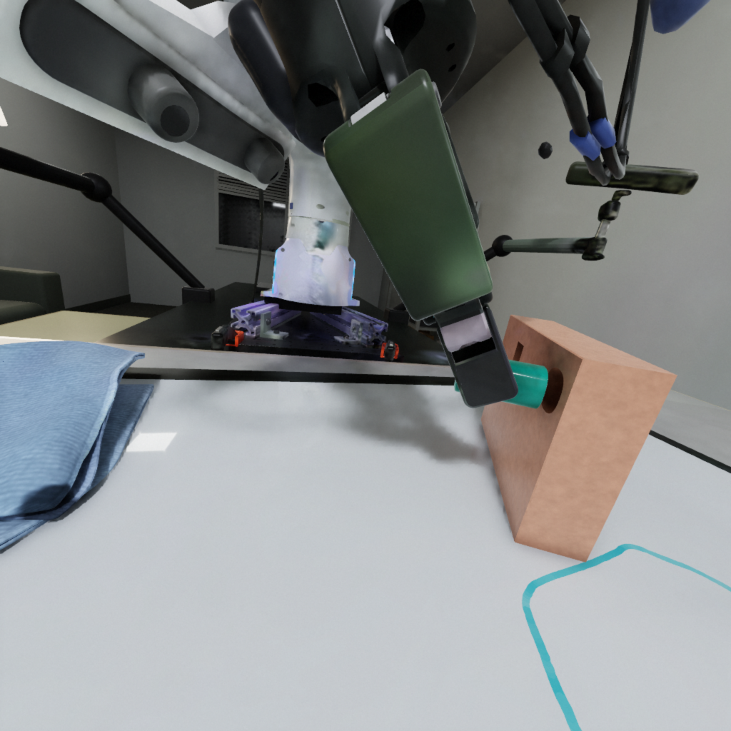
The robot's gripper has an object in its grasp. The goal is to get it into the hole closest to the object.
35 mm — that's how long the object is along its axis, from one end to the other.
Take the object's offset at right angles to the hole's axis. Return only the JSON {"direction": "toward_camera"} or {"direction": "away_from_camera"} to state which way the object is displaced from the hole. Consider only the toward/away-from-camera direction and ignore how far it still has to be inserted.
{"direction": "away_from_camera"}
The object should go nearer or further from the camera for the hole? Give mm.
Nearer, 1.9 mm.
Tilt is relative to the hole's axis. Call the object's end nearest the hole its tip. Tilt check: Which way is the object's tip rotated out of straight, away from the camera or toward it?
The tip is rotated 5° toward the camera.
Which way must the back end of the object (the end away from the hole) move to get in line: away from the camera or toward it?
Toward it
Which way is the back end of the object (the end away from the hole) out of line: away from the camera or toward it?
Away from the camera
